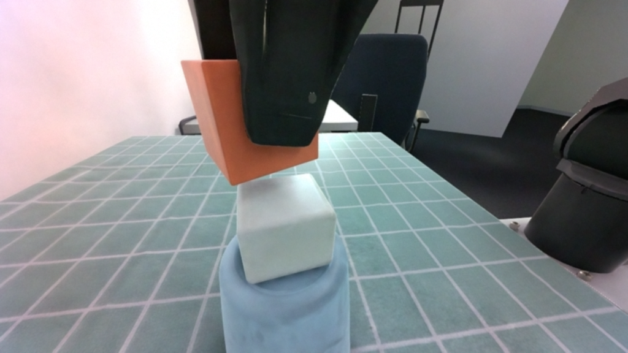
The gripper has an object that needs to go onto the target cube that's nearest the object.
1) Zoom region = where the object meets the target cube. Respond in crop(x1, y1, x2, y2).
crop(150, 100, 350, 300)
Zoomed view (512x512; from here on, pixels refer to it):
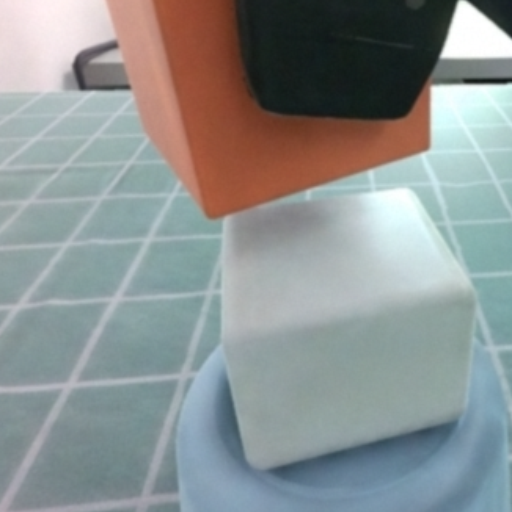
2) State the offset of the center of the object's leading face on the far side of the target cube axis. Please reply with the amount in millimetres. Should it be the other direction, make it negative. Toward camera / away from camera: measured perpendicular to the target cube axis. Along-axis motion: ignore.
15.0
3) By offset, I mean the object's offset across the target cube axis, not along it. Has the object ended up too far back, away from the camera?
Yes
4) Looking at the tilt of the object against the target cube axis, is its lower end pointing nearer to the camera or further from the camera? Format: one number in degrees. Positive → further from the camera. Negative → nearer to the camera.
0
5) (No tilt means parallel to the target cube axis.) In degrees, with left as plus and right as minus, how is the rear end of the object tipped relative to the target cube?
+2°
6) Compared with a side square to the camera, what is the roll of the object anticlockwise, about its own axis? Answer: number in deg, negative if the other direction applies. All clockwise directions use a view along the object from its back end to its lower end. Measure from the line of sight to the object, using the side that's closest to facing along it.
21
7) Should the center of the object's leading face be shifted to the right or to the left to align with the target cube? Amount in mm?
right, 7.1 mm
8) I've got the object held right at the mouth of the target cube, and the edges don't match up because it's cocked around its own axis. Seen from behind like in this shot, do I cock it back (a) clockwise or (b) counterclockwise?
a
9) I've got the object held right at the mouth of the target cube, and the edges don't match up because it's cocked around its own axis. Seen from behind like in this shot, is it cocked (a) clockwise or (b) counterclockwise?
b
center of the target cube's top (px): (338, 243)
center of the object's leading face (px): (283, 142)
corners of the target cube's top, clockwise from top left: (223, 205), (412, 182), (481, 290), (221, 340)
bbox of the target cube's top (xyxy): [221, 182, 481, 340]
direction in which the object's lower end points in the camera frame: [0.00, 0.87, 0.50]
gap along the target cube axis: 10.8 mm
